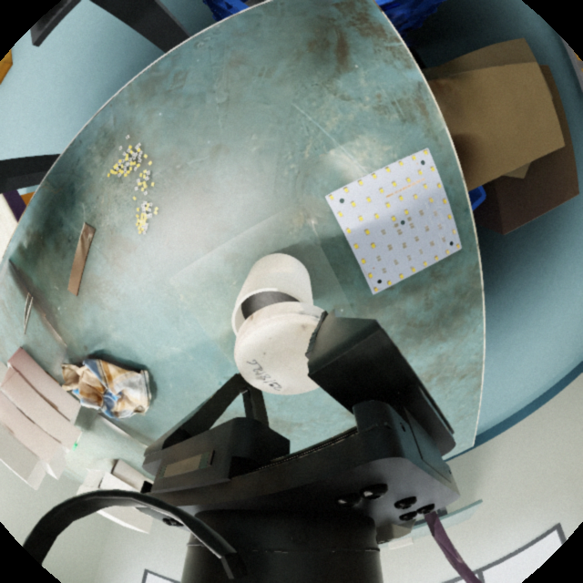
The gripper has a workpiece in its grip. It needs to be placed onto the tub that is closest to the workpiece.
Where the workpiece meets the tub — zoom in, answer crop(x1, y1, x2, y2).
crop(180, 190, 400, 410)
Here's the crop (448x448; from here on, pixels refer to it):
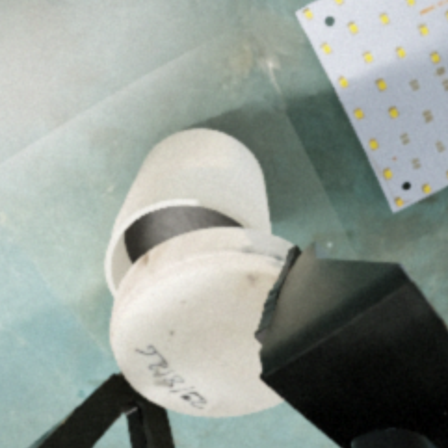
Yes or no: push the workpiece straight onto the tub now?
No. Tilt the workpiece's rear end 6 degrees left and 5 degrees closer to the camera, pivoting on its leading end. Move the workpiece 11.2 mm left and 2.4 mm closer to the camera. Then guide it straight on.
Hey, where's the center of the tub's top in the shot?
(187, 275)
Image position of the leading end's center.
(221, 315)
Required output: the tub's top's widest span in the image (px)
169 px
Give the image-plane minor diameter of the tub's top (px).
140 px
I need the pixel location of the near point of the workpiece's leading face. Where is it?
(233, 225)
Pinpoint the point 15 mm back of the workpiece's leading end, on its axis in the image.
(225, 352)
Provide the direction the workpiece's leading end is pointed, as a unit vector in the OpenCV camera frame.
[-0.08, -0.51, 0.85]
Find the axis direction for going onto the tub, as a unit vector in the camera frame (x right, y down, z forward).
[0.02, -0.43, 0.90]
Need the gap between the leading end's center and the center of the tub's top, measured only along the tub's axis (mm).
15.2 mm
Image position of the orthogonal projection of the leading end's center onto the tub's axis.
(183, 304)
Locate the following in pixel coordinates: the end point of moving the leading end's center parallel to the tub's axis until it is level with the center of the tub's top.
(222, 285)
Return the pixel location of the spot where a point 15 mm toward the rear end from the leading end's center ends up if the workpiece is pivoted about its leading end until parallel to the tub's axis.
(220, 348)
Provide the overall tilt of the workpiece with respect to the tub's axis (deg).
8 degrees
